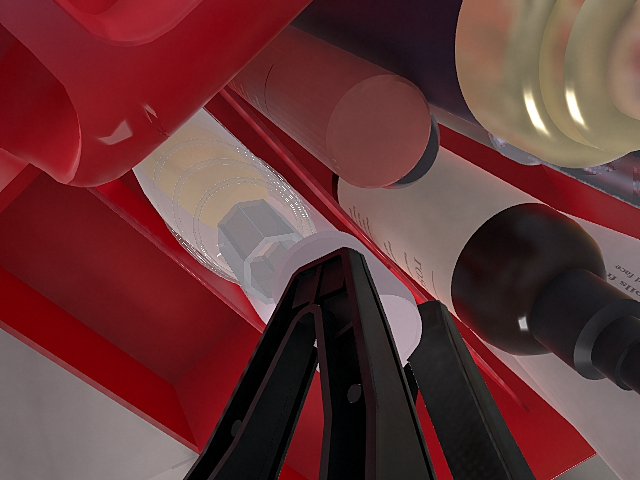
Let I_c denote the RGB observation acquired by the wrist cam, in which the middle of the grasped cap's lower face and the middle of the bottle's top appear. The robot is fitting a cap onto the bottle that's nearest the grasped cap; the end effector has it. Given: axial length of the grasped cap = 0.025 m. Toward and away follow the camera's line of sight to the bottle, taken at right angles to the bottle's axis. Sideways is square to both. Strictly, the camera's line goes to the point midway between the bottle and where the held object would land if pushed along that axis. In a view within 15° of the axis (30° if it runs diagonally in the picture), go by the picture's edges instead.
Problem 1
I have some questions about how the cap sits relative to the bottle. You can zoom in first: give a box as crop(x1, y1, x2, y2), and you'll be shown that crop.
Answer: crop(210, 150, 390, 330)
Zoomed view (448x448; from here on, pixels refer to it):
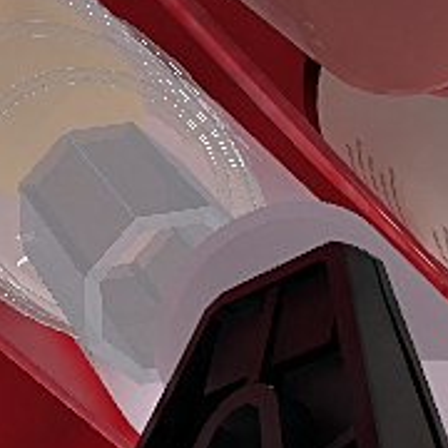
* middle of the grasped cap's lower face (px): (278, 320)
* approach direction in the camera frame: [-0.38, -0.40, 0.84]
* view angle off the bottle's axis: 33 degrees
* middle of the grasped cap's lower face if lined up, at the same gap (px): (216, 350)
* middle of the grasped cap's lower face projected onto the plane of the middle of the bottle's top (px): (233, 269)
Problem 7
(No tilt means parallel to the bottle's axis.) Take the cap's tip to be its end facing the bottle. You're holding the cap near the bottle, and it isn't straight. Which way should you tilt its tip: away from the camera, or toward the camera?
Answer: away
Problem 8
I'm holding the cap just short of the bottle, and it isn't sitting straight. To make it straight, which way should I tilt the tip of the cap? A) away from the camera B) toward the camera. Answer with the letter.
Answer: A
